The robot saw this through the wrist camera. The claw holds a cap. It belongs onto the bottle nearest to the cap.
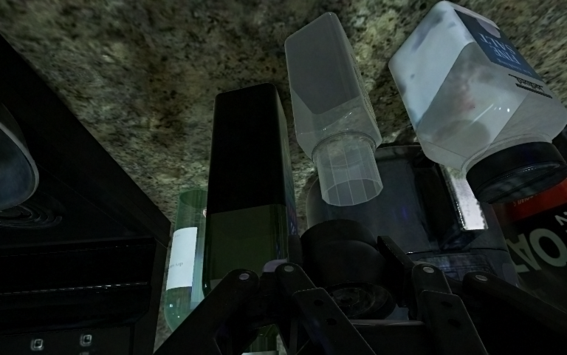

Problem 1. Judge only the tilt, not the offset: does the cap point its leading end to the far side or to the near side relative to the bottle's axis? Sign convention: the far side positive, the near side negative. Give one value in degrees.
+23
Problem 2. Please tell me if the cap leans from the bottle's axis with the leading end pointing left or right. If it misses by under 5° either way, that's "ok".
ok
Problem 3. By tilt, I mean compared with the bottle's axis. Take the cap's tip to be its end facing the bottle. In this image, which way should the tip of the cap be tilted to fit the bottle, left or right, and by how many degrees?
Right, 3 degrees
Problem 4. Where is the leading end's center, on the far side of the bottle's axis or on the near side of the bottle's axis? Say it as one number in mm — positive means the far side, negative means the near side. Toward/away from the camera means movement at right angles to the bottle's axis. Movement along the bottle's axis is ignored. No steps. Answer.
-7.9
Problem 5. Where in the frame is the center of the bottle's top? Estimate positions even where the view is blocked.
(352, 193)
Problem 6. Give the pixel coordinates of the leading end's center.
(335, 246)
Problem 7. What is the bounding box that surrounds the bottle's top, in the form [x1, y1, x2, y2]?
[322, 177, 382, 205]
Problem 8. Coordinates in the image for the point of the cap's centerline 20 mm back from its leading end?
(341, 275)
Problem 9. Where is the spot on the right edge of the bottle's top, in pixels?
(382, 187)
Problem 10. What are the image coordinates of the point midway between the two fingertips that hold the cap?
(337, 247)
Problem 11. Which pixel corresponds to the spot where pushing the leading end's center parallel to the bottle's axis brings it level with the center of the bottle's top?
(326, 192)
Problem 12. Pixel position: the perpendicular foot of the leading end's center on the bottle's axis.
(364, 245)
